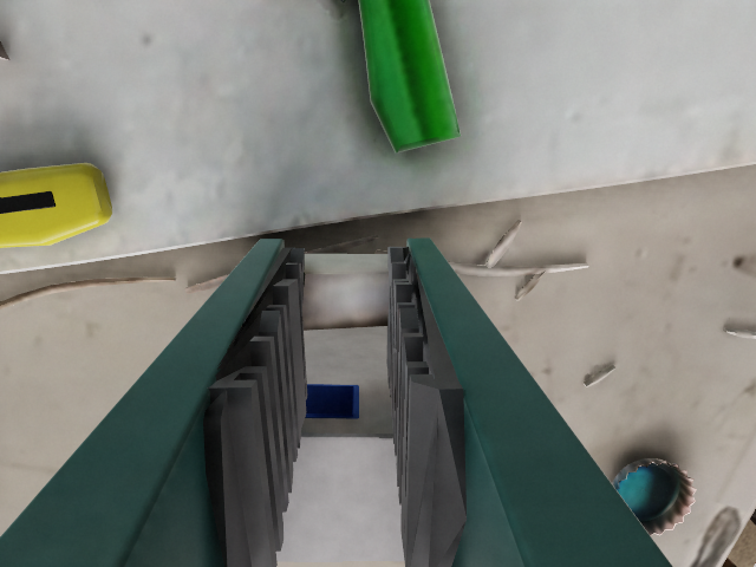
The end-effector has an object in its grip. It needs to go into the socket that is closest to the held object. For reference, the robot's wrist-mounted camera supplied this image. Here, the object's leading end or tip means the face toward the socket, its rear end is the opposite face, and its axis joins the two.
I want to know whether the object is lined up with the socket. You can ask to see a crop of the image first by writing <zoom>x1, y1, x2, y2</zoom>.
<zoom>140, 197, 510, 567</zoom>
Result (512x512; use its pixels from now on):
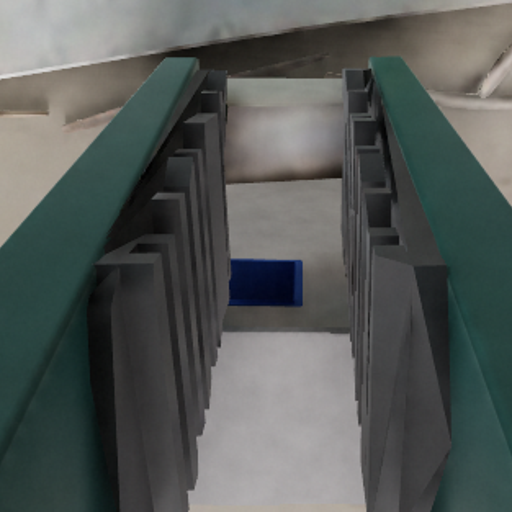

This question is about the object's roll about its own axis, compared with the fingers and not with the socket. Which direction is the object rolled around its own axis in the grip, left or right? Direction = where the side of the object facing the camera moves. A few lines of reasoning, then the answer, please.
Across its leading end, its midline runs from (217, 167) to (355, 160)
Square in the fingers, that would run from (217, 162) to (357, 164)
So it's rolled about 8° right
So: right

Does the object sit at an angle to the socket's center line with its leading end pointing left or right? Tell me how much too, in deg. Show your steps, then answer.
Leading end at (288, 163)
10 mm back along its center line: (288, 91)
If it were straight, that would be at (289, 88)
The difference has a component of 1.5 px left
At about 7.91 px/mm, that's 1.5 / 7.91 = 0.2 mm
Its rear end leans asin(0.2 / 10) = 1° that way, so its leading end points right
So: right, 1°

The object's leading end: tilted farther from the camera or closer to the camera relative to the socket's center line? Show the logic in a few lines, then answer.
Leading end at (288, 163)
10 mm back along its center line: (288, 91)
If it were straight, that would be at (289, 88)
The difference has a component of 2.1 px closer to the camera
At about 1.46 px/mm, that's 2.1 / 1.46 = 1.4 mm
Its rear end leans asin(1.4 / 10) = 8° that way, so its leading end points farther from the camera
So: farther

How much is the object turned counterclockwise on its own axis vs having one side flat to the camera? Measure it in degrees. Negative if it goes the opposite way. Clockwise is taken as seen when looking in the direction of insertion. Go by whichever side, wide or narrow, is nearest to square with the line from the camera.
7

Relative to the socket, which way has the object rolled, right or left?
right

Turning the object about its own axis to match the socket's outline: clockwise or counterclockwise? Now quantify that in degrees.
clockwise, 8°
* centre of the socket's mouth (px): (222, 280)
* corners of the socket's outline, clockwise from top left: (159, 259), (295, 261), (294, 304), (138, 302)
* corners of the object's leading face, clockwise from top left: (216, 150), (347, 144), (365, 178), (218, 186)
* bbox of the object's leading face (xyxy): [216, 144, 365, 186]
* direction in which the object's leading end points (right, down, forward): [-0.03, 0.93, 0.36]
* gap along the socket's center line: 17.0 mm
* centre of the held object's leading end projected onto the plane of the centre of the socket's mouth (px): (285, 283)
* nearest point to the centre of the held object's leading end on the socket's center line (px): (222, 160)
